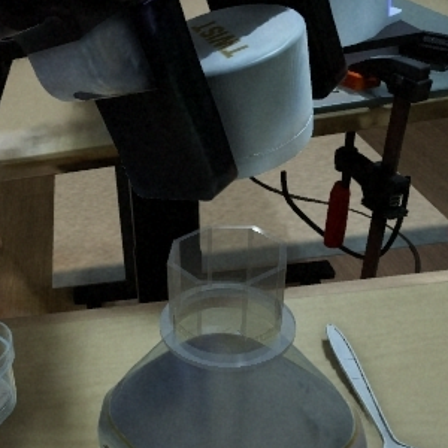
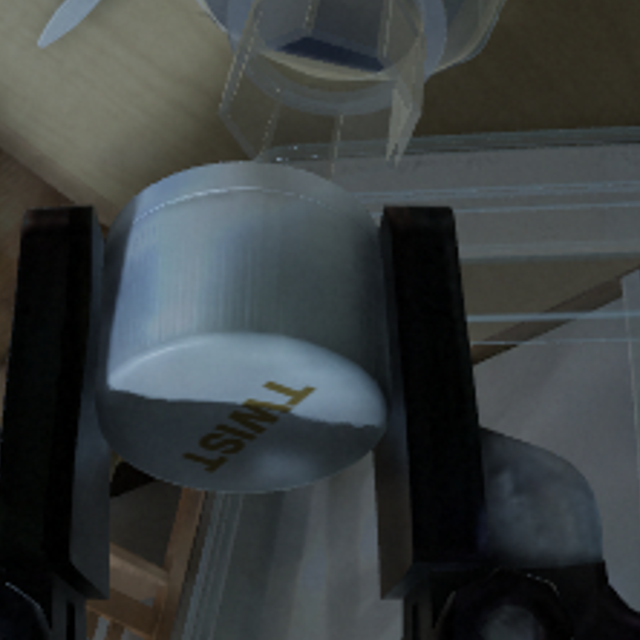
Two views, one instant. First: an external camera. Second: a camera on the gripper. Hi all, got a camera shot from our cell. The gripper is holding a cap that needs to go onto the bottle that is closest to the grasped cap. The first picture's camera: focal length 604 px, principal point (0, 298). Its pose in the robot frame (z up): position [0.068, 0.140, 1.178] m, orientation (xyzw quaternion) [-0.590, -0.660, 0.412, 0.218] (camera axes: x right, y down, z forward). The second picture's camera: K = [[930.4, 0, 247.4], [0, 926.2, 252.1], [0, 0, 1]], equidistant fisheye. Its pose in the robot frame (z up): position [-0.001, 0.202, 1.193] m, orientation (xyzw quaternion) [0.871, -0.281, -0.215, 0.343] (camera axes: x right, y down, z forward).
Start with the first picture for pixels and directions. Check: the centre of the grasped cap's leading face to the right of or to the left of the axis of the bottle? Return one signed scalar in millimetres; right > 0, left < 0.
0.3

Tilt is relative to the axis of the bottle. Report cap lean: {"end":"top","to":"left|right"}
{"end":"top","to":"left"}

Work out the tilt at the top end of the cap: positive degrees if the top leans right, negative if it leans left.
-6°

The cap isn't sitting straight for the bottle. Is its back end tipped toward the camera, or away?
Toward

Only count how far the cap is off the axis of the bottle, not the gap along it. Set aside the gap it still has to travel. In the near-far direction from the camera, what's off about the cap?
It's too far from the camera.
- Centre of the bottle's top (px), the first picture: (226, 252)
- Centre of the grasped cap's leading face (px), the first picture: (229, 137)
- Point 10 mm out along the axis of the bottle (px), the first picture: (226, 214)
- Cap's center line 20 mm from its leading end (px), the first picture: (220, 45)
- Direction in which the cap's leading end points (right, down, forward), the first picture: [0.33, 0.71, 0.63]
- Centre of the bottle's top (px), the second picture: (317, 113)
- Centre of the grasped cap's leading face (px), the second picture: (242, 265)
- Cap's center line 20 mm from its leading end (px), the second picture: (239, 414)
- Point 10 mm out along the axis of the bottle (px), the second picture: (306, 163)
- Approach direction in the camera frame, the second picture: [0.18, -0.72, 0.67]
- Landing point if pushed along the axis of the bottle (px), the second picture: (277, 128)
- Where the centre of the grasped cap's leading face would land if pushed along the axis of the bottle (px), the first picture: (227, 238)

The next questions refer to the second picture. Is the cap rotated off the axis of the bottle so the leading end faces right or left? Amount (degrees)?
Left, 10°
